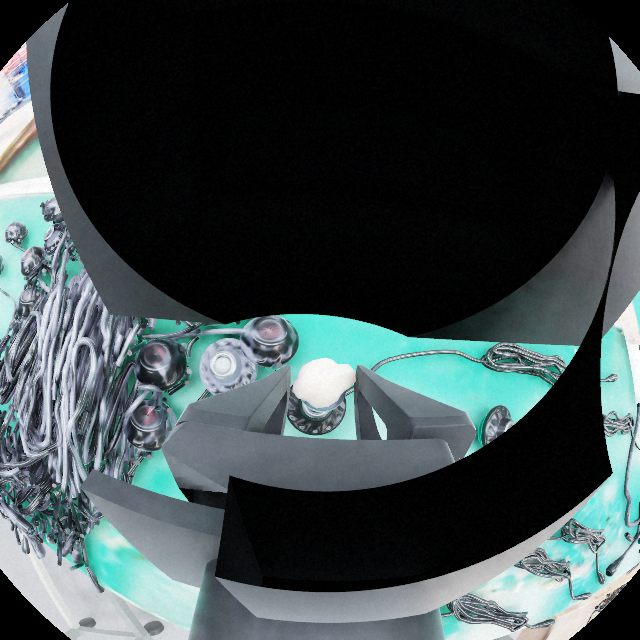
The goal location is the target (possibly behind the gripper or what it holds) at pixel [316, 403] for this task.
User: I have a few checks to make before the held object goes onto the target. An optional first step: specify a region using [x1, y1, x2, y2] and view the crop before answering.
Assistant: [280, 350, 380, 450]
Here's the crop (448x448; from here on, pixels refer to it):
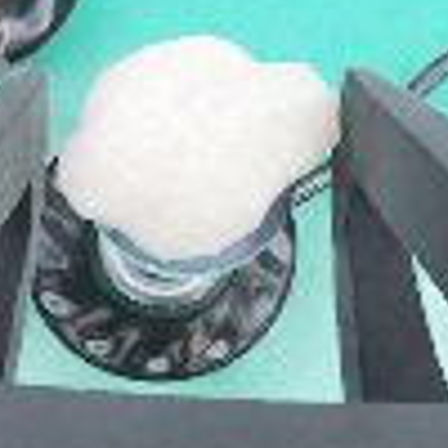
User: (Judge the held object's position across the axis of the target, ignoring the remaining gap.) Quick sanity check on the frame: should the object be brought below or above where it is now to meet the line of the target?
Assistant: Below
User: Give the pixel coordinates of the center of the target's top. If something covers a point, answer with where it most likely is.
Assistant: (164,241)
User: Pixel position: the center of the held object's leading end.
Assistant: (188,173)
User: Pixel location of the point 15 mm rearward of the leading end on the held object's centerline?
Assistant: (192,148)
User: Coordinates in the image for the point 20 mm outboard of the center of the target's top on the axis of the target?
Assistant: (174,232)
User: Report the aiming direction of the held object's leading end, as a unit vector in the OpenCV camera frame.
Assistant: [-0.02, 0.41, 0.91]
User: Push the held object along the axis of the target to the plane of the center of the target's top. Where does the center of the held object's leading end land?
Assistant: (173,195)
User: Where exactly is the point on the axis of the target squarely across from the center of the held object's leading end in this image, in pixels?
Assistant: (178,228)
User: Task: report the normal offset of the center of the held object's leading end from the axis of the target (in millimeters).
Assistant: 6.6 mm
